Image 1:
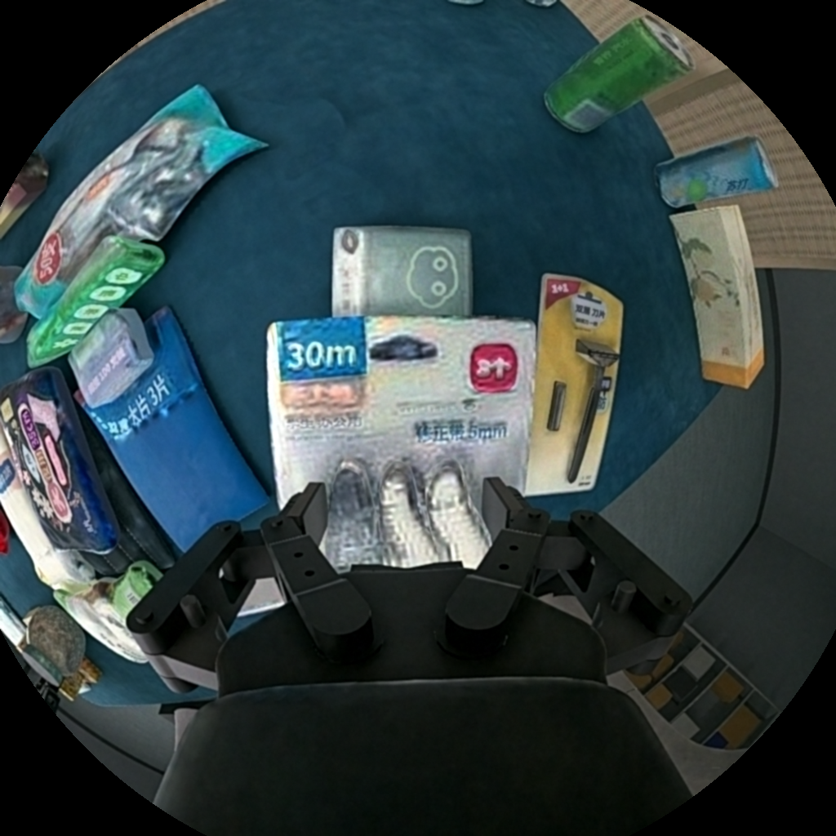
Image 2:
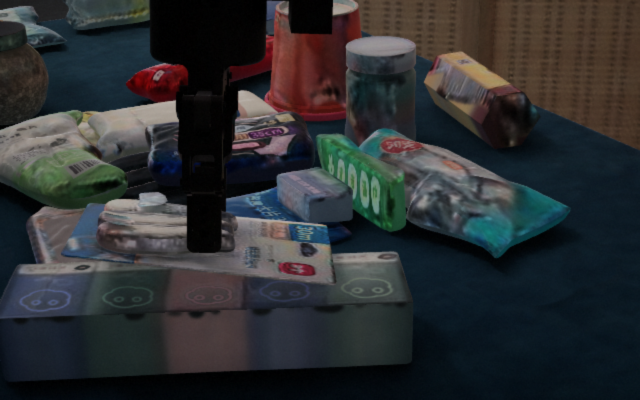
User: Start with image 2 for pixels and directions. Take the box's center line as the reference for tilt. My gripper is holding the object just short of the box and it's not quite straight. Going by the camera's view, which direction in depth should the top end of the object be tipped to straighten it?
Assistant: Toward the camera

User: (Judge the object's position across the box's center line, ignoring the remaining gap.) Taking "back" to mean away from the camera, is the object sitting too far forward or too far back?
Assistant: too far back

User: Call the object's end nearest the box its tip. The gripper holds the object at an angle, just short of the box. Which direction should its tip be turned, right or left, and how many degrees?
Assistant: Right, 8.7 degrees

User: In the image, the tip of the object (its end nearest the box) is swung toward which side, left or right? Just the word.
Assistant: left

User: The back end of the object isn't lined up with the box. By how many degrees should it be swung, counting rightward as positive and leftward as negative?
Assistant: -8.7°
